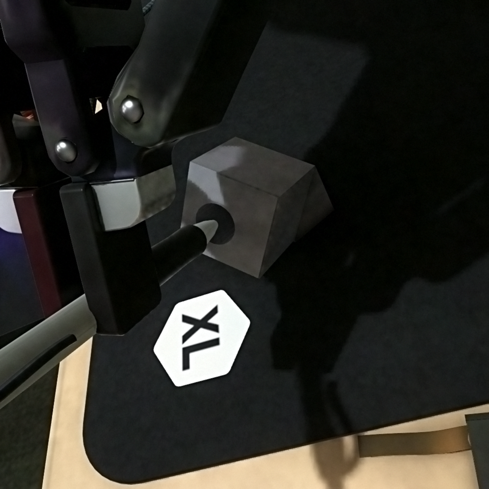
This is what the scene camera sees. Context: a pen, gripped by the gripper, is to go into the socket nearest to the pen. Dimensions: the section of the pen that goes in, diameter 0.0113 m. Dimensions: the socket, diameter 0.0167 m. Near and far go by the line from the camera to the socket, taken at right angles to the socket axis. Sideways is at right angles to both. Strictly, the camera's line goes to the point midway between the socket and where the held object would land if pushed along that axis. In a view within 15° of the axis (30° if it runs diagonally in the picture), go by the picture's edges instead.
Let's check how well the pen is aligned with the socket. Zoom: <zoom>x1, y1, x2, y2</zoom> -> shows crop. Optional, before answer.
<zoom>150, 160, 260, 270</zoom>
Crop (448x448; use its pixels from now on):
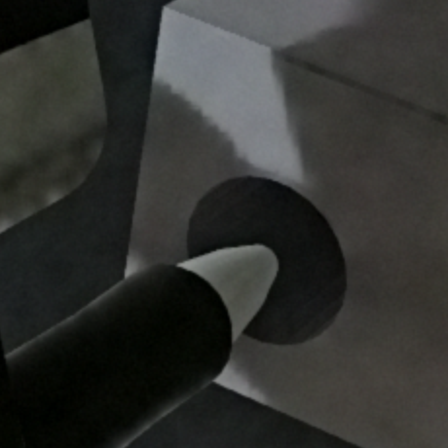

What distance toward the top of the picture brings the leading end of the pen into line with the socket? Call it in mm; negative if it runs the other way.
0

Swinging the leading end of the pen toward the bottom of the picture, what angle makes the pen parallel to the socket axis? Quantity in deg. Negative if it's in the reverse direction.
-1

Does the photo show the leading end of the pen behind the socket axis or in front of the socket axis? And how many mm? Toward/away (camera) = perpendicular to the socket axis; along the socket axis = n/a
0 mm

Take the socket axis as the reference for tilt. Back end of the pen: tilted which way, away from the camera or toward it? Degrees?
Toward the camera, 7°

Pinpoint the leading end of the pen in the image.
(260, 263)

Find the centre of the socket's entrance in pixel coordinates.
(265, 262)

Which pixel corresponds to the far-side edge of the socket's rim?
(209, 305)

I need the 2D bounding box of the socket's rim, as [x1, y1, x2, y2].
[186, 175, 346, 345]

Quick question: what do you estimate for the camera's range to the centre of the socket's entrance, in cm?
20.0 cm

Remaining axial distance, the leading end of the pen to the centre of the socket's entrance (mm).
1 mm

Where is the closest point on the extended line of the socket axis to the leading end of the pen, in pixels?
(260, 266)

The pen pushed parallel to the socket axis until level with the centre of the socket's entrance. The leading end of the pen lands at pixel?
(265, 259)
